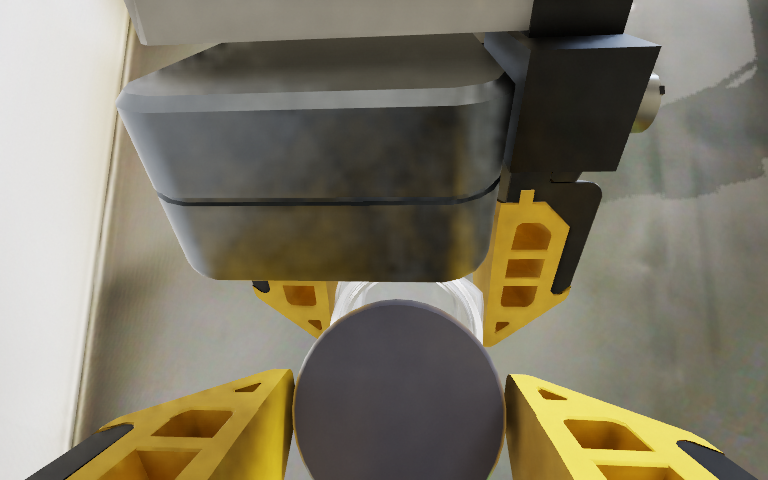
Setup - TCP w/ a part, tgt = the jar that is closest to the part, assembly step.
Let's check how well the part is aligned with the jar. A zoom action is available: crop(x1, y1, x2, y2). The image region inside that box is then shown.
crop(180, 90, 570, 480)
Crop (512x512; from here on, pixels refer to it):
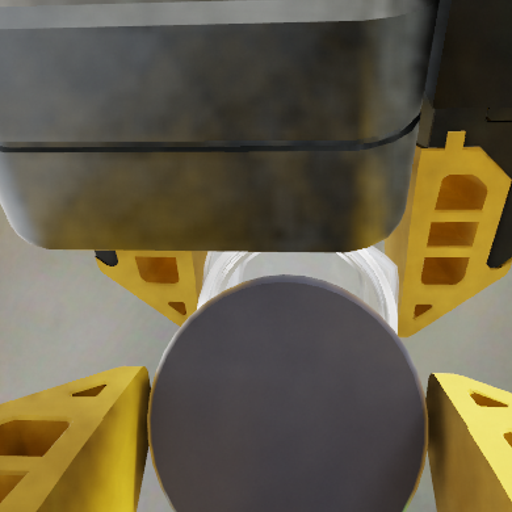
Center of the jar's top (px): (295, 321)
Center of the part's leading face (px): (286, 407)
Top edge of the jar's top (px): (294, 219)
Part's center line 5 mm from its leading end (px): (285, 413)
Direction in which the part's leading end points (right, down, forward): [0.07, 0.20, 0.98]
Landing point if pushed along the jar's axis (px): (288, 394)
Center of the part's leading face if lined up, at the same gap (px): (294, 326)

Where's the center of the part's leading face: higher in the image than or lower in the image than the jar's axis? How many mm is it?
15.1 mm lower

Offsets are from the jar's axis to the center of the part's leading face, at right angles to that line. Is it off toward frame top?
No

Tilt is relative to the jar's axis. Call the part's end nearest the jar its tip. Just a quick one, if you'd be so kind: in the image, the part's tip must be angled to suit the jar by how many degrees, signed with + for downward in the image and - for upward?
-3°

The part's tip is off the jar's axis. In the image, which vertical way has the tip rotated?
Down
